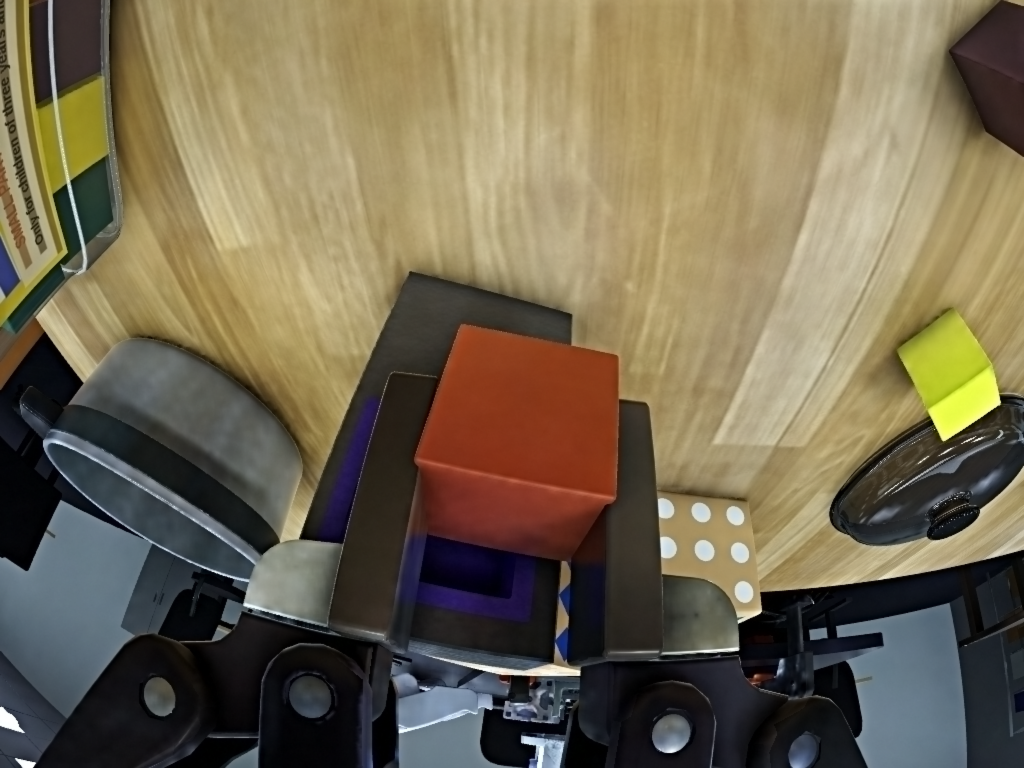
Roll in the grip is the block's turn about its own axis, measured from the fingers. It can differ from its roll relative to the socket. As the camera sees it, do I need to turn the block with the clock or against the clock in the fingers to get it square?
against

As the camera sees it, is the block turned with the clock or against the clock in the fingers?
with

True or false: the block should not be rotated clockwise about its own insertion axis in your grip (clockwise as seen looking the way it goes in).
True

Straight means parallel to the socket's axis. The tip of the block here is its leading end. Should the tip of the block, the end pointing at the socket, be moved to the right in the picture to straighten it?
No

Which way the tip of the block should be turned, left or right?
It should be turned to the left.

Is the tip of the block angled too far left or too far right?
Too far right

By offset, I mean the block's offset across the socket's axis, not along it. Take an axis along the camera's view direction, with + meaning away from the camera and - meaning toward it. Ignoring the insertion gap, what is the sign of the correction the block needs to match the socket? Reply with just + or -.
-

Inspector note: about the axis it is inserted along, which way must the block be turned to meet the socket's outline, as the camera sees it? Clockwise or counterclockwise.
counterclockwise

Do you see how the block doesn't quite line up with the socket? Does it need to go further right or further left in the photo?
It needs to go further left.
